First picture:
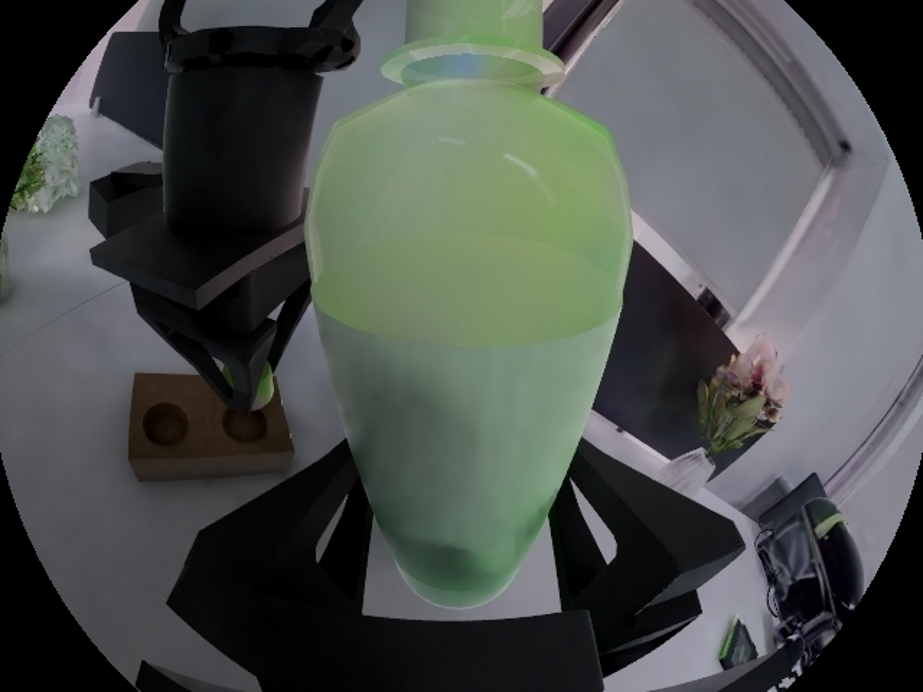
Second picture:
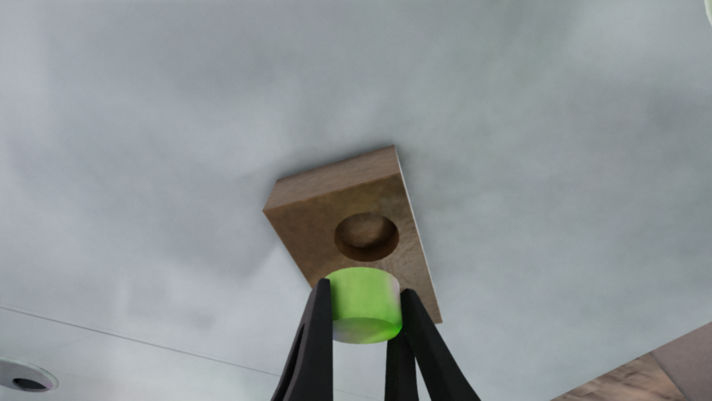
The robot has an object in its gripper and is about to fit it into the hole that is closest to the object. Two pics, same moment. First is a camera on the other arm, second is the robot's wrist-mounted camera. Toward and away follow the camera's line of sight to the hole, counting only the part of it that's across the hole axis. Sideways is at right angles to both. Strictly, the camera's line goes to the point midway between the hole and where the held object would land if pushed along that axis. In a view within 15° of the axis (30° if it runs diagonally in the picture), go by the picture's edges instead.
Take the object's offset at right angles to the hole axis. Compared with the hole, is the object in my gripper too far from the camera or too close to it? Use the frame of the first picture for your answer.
It's too far from the camera.

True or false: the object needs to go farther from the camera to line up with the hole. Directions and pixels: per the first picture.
False

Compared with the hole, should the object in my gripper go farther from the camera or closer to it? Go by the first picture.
It should go closer to the camera.

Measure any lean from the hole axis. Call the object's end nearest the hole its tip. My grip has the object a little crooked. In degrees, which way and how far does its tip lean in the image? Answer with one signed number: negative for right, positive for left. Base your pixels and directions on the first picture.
-13°
